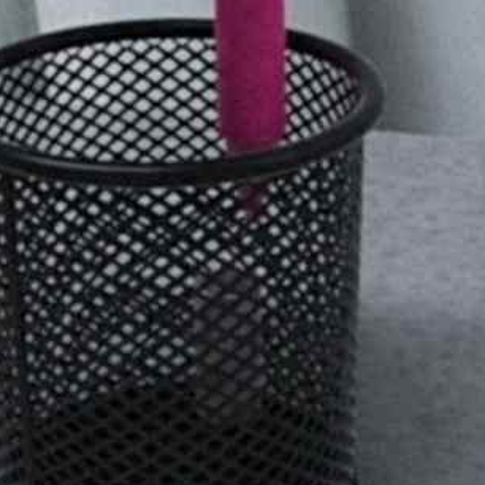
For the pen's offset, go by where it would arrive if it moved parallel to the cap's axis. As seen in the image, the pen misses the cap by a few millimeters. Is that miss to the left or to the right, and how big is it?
To the right, 6.7 mm
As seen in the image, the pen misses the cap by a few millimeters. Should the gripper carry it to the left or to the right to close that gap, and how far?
To the left, 6.7 mm
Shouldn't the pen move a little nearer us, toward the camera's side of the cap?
No
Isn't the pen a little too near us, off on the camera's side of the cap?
Yes
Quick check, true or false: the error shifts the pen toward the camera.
True
